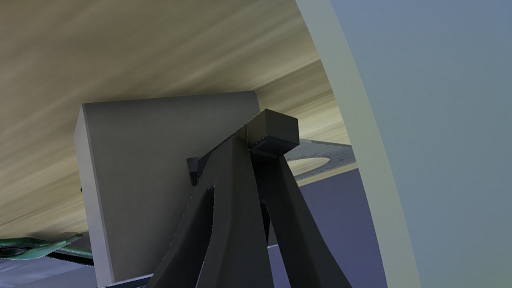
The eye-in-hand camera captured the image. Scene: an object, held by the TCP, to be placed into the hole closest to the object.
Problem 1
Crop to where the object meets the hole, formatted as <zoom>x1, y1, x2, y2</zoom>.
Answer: <zoom>160, 100, 300, 240</zoom>
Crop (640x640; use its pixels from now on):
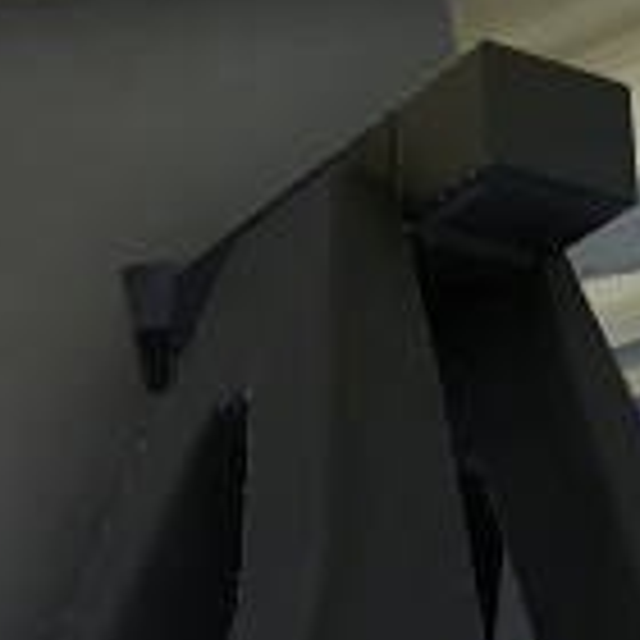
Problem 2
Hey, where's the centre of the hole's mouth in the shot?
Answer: (213, 318)
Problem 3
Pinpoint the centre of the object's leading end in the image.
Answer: (237, 345)
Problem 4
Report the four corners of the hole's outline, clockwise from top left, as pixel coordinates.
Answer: (119, 267), (276, 245), (305, 369), (146, 395)
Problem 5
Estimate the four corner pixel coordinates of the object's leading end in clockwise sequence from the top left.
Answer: (168, 275), (304, 307), (305, 414), (166, 385)
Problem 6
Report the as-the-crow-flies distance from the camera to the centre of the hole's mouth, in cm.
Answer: 16.8 cm
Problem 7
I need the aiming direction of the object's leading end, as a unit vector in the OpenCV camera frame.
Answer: [-0.56, 0.39, 0.73]
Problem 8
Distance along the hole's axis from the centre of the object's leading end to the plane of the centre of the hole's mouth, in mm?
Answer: 4.3 mm
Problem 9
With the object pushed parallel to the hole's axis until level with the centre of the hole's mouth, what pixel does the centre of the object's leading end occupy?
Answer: (218, 359)
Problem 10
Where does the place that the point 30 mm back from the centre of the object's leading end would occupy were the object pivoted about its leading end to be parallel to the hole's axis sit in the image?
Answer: (398, 222)
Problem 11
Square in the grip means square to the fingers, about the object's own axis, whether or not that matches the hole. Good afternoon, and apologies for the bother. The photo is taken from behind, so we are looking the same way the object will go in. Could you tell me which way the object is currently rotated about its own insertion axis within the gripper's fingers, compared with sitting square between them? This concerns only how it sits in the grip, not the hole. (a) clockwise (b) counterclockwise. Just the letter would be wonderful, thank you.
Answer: b
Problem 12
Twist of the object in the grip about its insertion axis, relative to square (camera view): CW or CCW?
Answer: CCW
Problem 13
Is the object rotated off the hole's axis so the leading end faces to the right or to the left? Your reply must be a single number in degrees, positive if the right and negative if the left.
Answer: -11
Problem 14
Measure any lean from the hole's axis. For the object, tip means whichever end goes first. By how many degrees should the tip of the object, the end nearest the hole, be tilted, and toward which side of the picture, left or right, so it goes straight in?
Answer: 11° to the right
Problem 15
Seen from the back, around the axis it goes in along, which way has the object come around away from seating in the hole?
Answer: Clockwise
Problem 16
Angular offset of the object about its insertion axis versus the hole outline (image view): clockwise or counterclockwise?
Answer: clockwise
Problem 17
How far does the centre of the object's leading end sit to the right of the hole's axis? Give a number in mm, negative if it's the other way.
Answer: 0.5
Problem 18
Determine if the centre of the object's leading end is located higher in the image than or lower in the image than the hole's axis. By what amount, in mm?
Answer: lower, 3.0 mm
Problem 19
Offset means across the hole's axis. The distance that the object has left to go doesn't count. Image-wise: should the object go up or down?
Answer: Up
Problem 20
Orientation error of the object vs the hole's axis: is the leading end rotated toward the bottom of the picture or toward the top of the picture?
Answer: down
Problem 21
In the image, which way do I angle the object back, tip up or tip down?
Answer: Tip up
